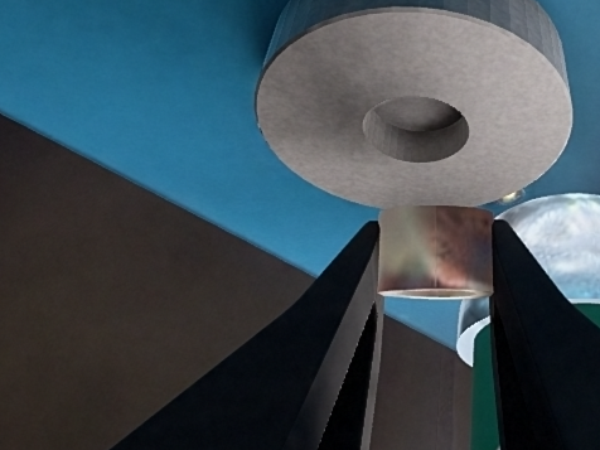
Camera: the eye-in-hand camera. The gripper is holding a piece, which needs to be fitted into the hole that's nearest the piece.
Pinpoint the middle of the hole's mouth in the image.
(416, 131)

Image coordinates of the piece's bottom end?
(436, 214)

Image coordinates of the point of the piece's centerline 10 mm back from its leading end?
(435, 268)

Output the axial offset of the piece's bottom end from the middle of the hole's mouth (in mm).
20

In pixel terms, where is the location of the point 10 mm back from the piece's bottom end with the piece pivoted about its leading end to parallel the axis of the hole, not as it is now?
(434, 263)

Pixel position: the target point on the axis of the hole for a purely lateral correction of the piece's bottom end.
(409, 212)

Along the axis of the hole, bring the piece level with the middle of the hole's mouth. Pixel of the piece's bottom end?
(439, 133)

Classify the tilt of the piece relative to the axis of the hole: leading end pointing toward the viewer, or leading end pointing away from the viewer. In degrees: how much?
22.4° toward

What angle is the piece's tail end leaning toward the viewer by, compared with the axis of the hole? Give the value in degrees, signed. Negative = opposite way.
-22.4

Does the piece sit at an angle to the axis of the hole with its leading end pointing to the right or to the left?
Left

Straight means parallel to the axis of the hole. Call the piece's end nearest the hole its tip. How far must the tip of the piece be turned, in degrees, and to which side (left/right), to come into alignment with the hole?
1.8 degrees, right
